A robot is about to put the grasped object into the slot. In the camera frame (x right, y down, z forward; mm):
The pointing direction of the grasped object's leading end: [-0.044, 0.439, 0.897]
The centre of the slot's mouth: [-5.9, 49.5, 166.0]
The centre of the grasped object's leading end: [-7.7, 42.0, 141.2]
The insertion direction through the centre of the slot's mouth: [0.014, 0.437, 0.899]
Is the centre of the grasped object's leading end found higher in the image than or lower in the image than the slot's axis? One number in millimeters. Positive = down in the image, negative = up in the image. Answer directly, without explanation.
4.2
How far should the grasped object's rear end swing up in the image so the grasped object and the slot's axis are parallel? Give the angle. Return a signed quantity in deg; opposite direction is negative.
-0.2
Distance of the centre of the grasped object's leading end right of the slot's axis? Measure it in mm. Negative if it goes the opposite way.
-1.4
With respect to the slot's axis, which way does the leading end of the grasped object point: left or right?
left
